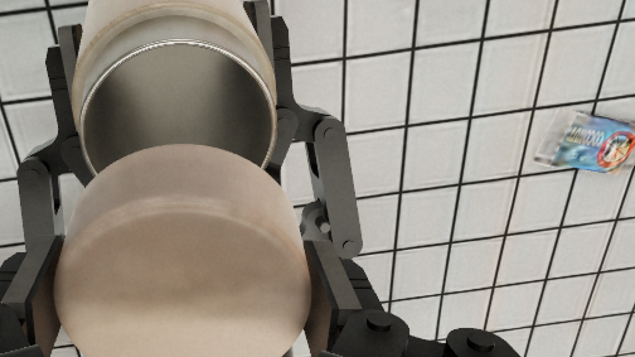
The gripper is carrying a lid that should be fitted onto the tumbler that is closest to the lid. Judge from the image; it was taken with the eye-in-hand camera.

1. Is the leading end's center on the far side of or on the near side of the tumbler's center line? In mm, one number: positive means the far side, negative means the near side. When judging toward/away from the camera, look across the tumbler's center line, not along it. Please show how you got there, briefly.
Leading end at x=184, y=244, tumbler at x=179, y=136
Gap along the axis ≈ 18.9 mm
Pushed straight on, it lands at x=180, y=206
Its miss has a component of 69.5 px to the far side
Scale that way ≈ 2.94 px/mm
Offset = 69.5 / 2.94 = 23.6 mm
Final answer: 23.6

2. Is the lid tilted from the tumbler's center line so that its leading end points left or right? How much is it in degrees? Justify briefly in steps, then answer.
Leading end at x=184, y=244
20 mm back along its center line: x=182, y=292
If it were straight, that would be at x=189, y=291
The difference has a component of 7.0 px left
At about 3.96 px/mm, that's 7.0 / 3.96 = 1.8 mm
Its tail end leans asin(1.8 / 20) = 5° that way, so its leading end points right
Final answer: 5° right
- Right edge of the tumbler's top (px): x=279, y=124
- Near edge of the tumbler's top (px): x=167, y=38
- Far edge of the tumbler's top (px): x=189, y=218
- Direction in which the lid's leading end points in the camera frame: [0.01, -0.57, 0.82]
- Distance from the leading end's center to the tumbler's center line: 23.7 mm
